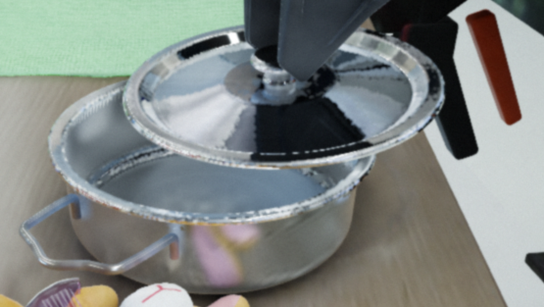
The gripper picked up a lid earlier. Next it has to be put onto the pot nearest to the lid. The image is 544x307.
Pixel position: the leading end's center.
(279, 91)

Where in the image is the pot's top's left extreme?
(50, 126)

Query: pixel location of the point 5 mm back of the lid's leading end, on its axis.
(279, 76)

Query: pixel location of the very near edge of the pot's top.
(200, 221)

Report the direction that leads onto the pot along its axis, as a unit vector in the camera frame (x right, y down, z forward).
[0.01, 0.84, 0.54]

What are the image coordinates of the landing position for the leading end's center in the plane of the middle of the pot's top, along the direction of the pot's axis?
(278, 112)

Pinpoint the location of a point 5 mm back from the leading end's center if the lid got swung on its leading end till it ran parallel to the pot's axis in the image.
(280, 76)

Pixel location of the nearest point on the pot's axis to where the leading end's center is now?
(211, 109)

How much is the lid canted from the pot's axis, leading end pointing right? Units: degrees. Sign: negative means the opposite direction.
4.1

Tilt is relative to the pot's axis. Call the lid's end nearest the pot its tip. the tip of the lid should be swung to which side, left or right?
left

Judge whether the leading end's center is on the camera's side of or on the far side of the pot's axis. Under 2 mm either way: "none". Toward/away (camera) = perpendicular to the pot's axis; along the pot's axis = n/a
far side

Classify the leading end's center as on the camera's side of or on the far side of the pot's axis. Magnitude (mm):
far side, 15.0 mm

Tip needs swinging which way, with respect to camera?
Toward the camera.

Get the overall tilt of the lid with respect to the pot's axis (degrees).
4.9 deg
